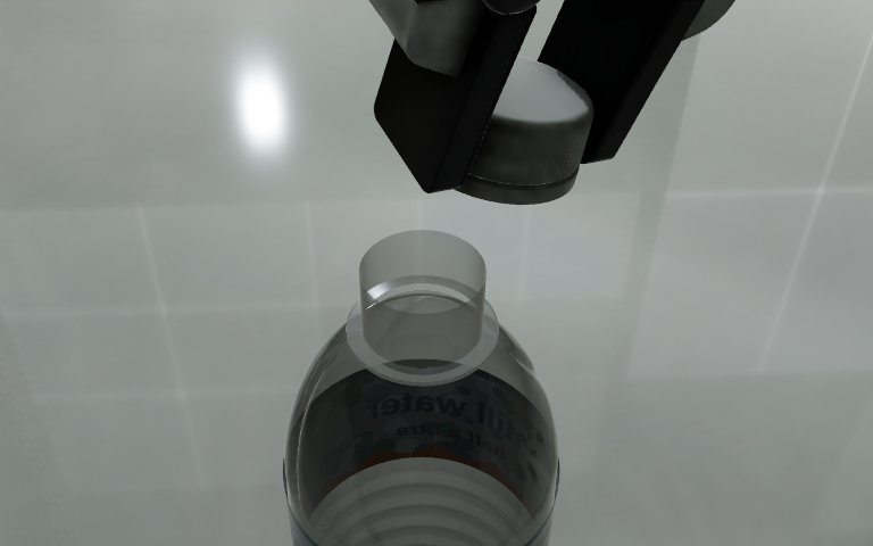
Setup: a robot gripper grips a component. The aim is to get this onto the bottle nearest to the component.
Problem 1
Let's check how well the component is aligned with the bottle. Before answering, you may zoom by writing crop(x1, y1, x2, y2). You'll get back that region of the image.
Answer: crop(280, 0, 770, 490)
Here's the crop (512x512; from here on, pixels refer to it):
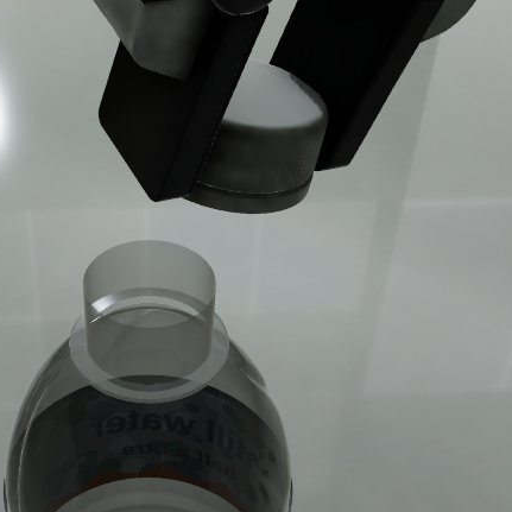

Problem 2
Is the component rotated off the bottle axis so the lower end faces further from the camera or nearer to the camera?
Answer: nearer

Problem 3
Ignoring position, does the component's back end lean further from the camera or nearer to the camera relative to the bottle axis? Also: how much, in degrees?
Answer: further, 6°

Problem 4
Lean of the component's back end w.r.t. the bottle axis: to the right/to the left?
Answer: right

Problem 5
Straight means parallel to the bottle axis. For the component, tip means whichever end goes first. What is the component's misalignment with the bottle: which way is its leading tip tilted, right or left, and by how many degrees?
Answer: Left, 9 degrees

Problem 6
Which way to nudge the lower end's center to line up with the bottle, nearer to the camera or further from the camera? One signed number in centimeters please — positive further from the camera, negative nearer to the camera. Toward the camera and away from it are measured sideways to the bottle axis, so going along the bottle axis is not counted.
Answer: 0.01

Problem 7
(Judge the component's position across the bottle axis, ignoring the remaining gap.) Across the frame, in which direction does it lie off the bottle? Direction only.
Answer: right

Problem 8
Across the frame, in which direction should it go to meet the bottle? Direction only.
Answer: left
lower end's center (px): [223, 166]
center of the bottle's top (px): [149, 338]
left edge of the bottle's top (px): [68, 335]
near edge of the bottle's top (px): [145, 397]
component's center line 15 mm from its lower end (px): [243, 87]
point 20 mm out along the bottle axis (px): [149, 261]
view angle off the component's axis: 62°
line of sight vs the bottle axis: 46°
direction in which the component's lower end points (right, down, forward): [-0.18, 0.80, 0.57]
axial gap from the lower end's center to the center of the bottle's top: 4.20 cm
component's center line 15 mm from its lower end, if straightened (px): [228, 90]
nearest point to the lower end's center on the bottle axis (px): [150, 163]
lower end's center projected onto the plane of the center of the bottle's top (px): [212, 340]
